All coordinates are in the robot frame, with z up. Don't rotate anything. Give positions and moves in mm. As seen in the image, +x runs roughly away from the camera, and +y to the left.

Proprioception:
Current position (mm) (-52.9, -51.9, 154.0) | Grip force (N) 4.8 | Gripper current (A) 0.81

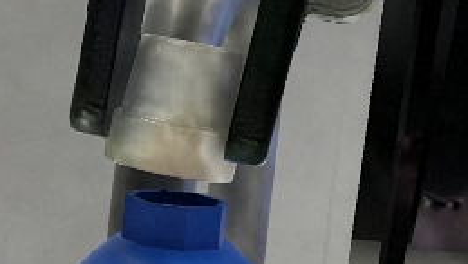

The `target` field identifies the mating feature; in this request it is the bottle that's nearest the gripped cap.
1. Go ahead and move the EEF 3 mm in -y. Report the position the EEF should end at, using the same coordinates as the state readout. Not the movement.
(-52.9, -54.9, 154.0)
